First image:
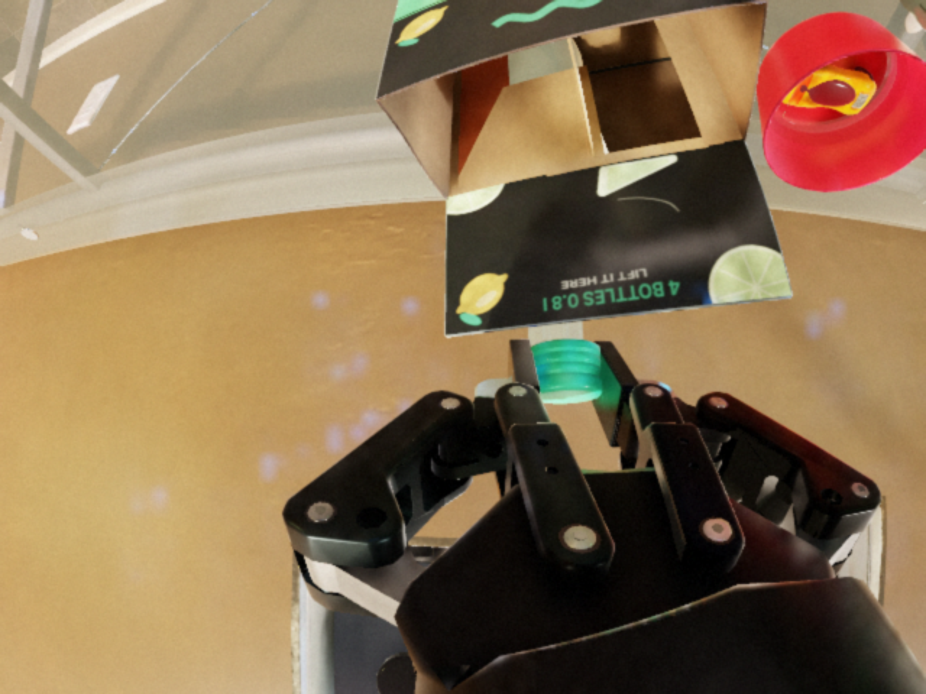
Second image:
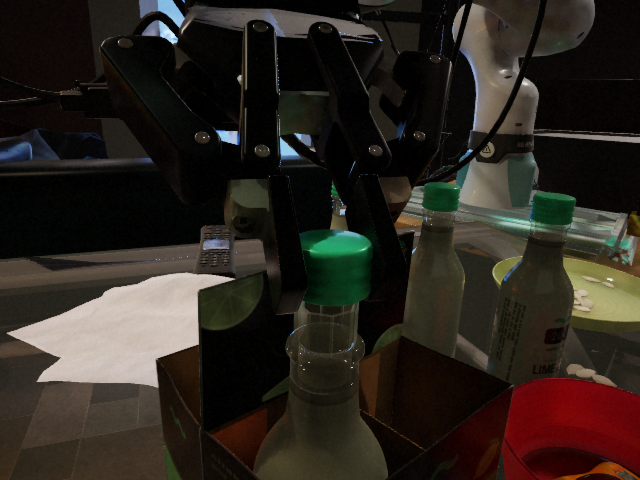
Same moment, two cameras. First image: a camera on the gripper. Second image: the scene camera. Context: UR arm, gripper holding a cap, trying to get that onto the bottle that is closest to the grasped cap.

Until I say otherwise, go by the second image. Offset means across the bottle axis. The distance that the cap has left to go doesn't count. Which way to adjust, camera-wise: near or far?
Near.
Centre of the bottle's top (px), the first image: (556, 345)
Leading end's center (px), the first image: (563, 349)
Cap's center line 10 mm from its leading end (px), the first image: (565, 377)
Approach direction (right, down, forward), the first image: [0.02, -0.95, 0.30]
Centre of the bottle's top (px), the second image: (326, 301)
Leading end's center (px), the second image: (329, 289)
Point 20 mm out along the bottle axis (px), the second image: (329, 241)
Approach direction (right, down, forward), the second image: [-0.03, 0.95, 0.31]
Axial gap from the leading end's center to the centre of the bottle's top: 2.4 mm
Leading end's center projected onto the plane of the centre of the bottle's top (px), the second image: (329, 296)
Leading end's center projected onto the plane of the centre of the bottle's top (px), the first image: (563, 343)
